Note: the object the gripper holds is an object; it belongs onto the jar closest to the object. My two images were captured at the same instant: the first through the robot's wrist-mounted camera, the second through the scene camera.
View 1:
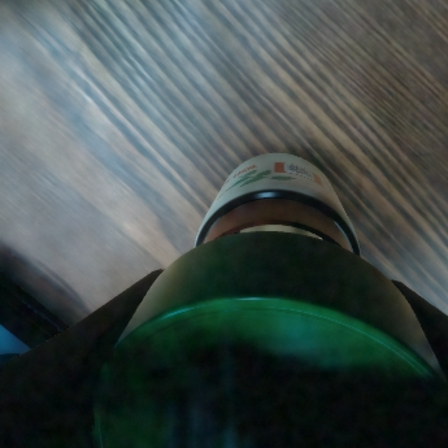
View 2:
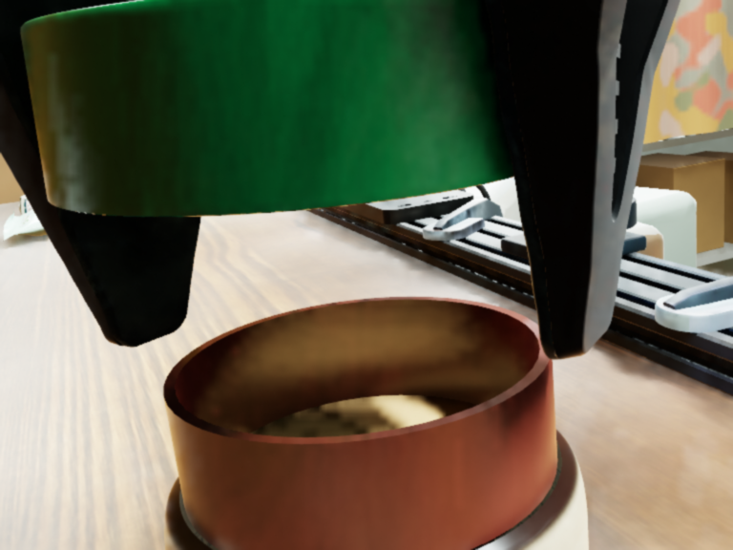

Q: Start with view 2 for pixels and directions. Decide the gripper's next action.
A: Shift the object 3.7 mm right and 6.4 mm to the far side. Then push it straight on.
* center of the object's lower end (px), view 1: (273, 361)
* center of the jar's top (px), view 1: (274, 302)
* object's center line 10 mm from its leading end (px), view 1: (271, 402)
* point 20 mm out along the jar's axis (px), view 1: (273, 351)
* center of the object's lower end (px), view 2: (308, 167)
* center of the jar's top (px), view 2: (356, 353)
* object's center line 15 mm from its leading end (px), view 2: (297, 53)
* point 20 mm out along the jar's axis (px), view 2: (341, 227)
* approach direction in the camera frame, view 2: [0.11, 0.96, 0.26]
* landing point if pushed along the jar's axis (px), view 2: (334, 371)
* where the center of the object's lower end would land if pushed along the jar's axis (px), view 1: (275, 282)
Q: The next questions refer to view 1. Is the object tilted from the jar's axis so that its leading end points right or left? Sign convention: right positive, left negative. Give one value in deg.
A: 1.5
